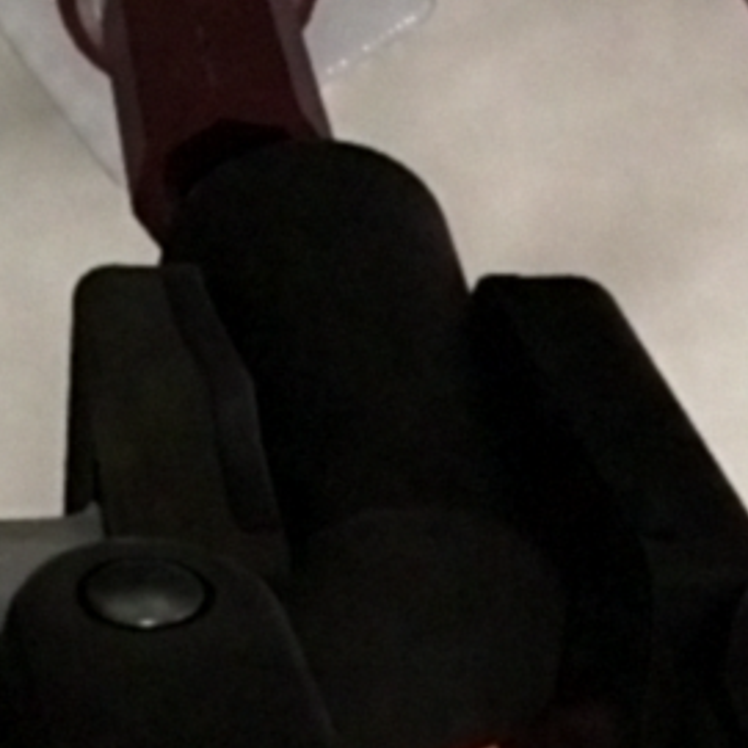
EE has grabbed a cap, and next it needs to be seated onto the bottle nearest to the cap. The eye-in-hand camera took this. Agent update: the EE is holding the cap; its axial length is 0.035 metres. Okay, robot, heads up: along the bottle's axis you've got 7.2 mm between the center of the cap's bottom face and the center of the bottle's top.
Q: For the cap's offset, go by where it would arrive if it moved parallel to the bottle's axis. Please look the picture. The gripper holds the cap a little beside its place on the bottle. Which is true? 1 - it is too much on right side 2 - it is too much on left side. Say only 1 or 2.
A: 1
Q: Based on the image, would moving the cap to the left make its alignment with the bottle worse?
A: No
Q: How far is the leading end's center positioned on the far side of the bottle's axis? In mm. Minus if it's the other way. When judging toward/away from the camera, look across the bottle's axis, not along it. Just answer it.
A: 2
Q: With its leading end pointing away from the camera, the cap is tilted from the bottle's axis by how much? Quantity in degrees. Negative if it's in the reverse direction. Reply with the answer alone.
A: -4
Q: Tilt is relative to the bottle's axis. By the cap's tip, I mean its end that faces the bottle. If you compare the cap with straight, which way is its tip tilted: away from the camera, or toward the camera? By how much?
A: Toward the camera, 4 degrees
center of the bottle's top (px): [237, 189]
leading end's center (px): [303, 261]
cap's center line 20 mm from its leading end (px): [355, 466]
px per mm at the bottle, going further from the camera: 14.8
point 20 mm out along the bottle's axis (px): [276, 358]
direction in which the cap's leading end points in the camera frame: [0.02, -0.50, 0.87]
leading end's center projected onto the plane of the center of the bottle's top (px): [288, 204]
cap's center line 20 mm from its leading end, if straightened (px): [352, 444]
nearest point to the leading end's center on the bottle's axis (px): [250, 245]
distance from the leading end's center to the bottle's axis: 3 mm
